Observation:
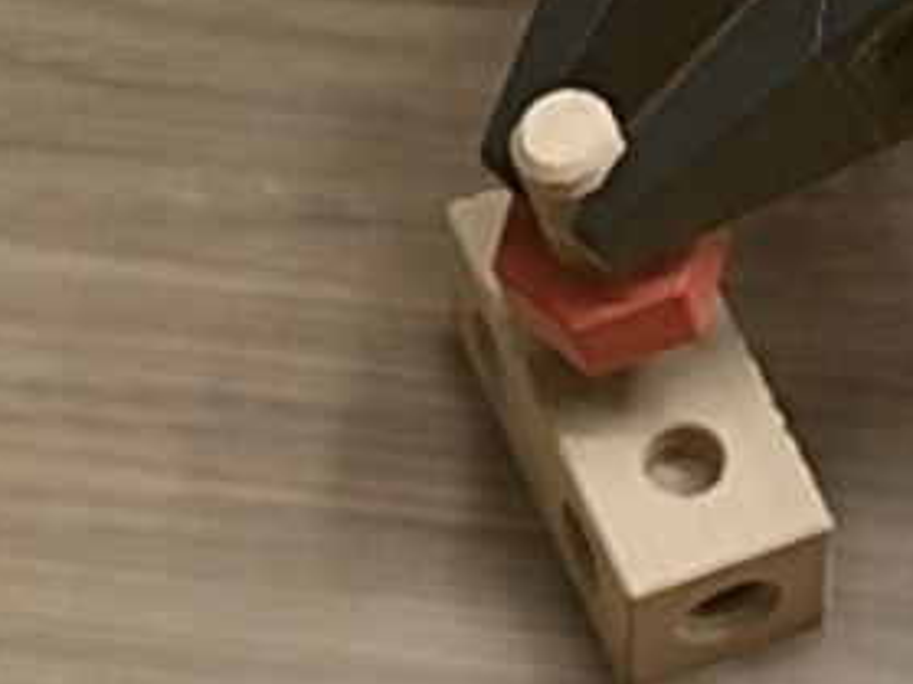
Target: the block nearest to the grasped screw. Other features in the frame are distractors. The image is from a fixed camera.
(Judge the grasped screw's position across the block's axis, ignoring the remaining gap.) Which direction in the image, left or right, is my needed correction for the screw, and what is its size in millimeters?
Right, 1.9 mm
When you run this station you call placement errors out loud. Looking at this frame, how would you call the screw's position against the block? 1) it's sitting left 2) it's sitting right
1
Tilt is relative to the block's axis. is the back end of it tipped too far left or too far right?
left
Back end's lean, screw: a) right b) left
b
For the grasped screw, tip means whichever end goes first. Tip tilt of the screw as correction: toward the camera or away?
As correction, the tip should be tilted 2° toward the camera.
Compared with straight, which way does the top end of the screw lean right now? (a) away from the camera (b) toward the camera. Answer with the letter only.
b
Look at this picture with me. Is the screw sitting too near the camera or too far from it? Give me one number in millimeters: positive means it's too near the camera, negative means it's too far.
-3.8 mm
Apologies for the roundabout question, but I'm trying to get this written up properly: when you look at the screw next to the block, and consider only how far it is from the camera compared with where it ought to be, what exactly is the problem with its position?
It's too far from the camera
